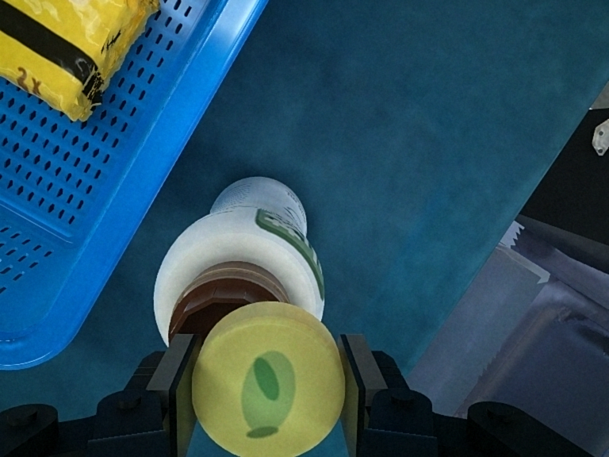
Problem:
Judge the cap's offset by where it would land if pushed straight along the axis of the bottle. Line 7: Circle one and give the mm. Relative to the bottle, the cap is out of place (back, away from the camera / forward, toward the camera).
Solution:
Back, away from the camera, 0.8 mm
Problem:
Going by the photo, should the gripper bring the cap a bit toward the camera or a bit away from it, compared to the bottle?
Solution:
A bit toward the camera, 0.8 mm.
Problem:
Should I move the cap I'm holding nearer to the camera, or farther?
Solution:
I should move it nearer.
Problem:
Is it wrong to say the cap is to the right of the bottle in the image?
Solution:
No
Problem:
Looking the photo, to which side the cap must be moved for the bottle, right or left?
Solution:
Left
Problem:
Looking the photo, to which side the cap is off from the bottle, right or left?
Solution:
Right
